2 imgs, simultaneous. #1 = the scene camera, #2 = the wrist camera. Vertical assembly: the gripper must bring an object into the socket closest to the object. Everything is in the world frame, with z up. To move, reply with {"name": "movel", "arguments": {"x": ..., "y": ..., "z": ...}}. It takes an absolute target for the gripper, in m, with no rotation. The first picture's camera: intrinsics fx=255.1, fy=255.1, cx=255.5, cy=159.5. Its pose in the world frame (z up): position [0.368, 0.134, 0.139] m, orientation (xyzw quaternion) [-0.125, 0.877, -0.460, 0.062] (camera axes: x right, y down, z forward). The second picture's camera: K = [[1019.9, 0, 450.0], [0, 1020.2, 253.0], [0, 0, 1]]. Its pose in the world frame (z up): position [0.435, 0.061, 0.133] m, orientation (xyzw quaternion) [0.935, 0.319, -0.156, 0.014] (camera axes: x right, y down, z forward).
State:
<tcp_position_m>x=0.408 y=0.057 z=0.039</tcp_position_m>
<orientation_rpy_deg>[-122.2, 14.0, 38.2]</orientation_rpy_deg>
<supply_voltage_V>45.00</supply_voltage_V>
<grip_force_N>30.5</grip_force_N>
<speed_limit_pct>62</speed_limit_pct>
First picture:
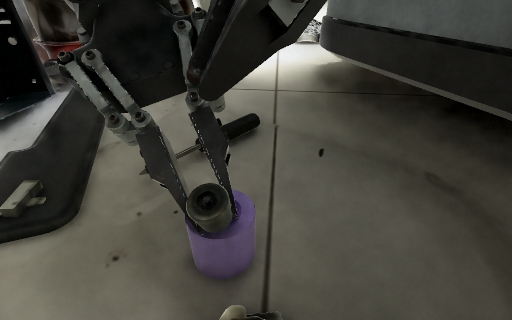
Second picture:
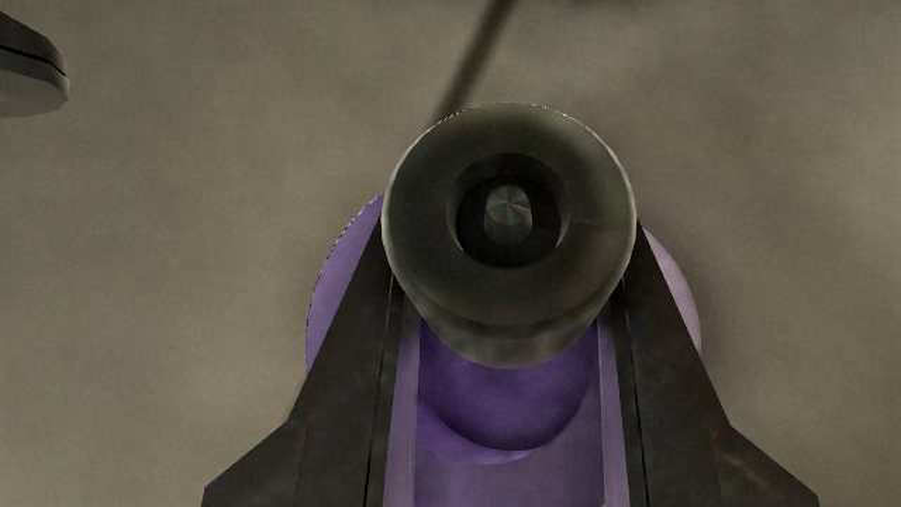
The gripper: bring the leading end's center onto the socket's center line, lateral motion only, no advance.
{"name": "movel", "arguments": {"x": 0.409, "y": 0.050, "z": 0.039}}
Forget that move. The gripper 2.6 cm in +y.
{"name": "movel", "arguments": {"x": 0.408, "y": 0.083, "z": 0.039}}
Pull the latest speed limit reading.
62%
